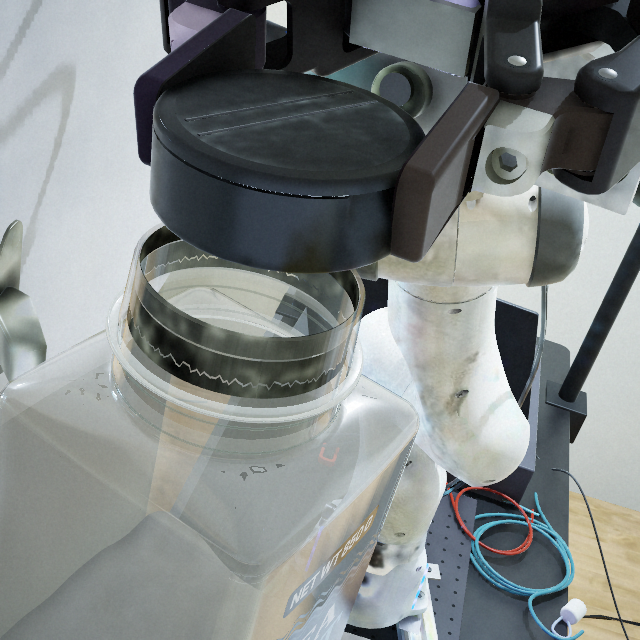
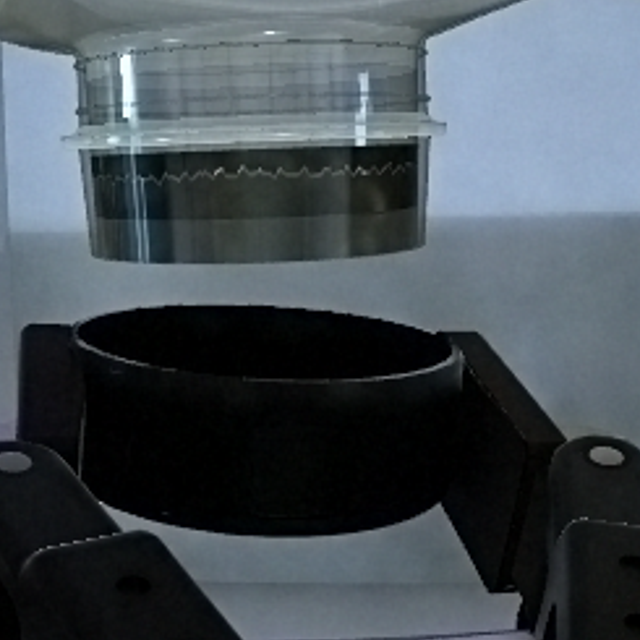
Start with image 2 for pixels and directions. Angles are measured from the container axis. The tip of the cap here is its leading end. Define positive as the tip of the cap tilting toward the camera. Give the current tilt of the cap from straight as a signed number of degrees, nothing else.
2

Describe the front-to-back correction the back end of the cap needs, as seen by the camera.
Leaning toward the camera

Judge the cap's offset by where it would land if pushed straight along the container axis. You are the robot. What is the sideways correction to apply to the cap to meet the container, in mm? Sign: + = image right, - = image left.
-0.7 mm

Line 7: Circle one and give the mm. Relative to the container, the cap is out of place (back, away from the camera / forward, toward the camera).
Forward, toward the camera, 10.6 mm

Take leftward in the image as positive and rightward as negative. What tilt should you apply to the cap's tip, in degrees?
5°

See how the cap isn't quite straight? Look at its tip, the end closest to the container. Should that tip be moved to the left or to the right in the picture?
Left

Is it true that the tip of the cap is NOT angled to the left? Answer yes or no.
yes
